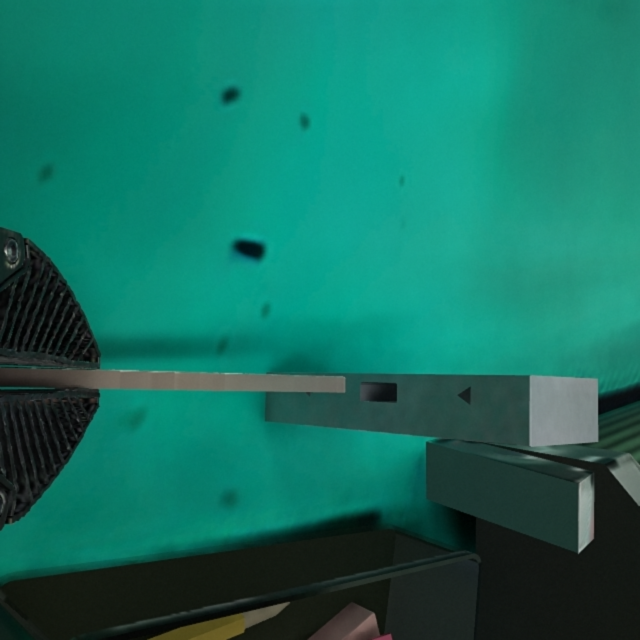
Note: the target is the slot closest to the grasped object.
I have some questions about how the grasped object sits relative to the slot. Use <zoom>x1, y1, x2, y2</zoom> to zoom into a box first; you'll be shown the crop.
<zoom>110, 230, 460, 580</zoom>
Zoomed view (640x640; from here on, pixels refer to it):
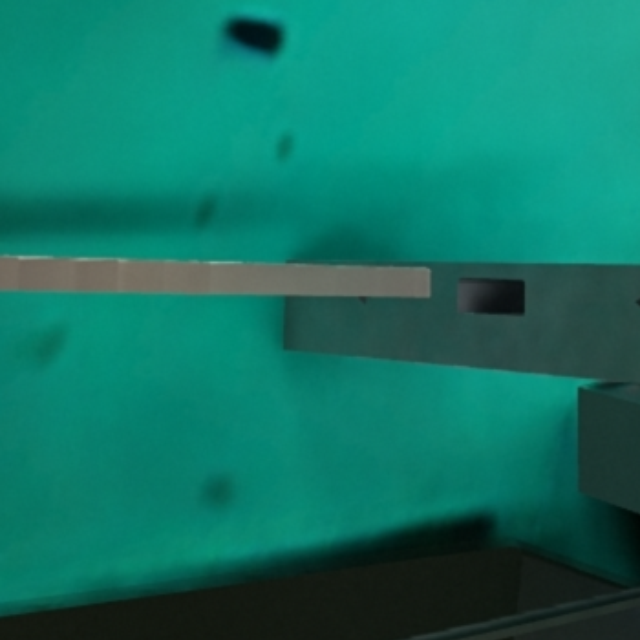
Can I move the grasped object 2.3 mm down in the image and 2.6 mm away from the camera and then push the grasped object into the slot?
Not yet. Tilt the grasped object's tail end 14° toward the camera, pivoting on its leading end. Then make that move, and guide it straight in.
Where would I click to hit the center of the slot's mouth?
[490, 296]
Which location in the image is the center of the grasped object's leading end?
[411, 281]
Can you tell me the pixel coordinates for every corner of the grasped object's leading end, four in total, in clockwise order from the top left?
[391, 267], [433, 267], [433, 297], [390, 295]
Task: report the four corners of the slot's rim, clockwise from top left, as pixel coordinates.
[458, 277], [525, 279], [524, 316], [457, 312]
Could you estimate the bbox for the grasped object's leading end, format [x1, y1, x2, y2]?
[390, 267, 433, 297]
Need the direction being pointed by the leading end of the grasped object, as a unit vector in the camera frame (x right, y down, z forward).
[0.88, 0.06, 0.47]
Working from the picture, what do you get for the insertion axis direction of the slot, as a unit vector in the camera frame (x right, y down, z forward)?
[0.73, 0.08, 0.67]
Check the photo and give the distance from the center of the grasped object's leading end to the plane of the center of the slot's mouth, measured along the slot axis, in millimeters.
23.1
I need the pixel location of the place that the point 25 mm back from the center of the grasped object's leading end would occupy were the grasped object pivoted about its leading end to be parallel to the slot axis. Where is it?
[300, 278]
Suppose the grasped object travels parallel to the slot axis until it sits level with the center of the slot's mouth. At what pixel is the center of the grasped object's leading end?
[500, 284]
